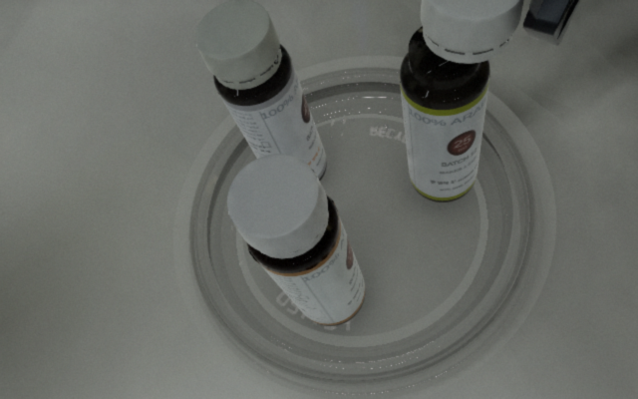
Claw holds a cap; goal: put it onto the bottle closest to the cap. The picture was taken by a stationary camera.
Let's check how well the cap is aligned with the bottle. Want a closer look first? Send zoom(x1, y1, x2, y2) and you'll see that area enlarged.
zoom(360, 0, 580, 220)
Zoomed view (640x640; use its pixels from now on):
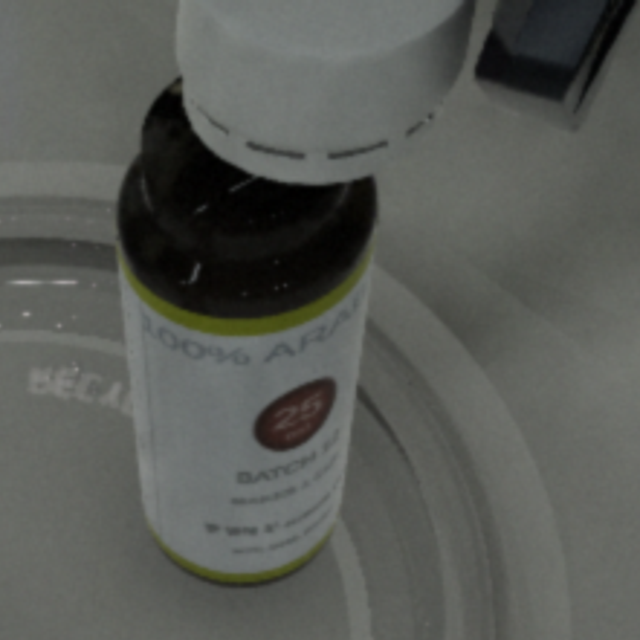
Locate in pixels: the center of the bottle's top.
(245, 132)
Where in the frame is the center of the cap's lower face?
(312, 88)
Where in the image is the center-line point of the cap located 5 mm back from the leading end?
(318, 40)
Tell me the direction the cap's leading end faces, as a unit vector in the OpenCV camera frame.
[0.14, 0.47, 0.87]
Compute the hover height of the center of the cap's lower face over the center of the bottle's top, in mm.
9
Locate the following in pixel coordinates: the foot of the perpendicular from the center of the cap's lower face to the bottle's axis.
(246, 58)
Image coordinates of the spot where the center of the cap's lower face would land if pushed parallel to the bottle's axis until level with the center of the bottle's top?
(306, 162)
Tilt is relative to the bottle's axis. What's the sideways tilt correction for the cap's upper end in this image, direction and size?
Left, 3.1°
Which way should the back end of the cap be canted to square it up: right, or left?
It should be canted left.
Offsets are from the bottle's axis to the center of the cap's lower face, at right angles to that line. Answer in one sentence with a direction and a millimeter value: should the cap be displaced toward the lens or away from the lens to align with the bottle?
It should be displaced 3 mm away from the lens.
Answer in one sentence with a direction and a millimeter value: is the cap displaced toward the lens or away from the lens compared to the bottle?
It is displaced 3 mm toward the lens.
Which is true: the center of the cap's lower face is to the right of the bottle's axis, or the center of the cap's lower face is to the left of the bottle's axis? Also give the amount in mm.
5 mm right
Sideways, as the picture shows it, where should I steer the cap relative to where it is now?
Further left
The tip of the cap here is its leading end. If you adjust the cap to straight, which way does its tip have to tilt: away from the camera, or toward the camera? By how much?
Away from the camera, 2.2 degrees
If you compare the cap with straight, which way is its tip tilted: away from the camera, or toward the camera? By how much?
Toward the camera, 2.2 degrees
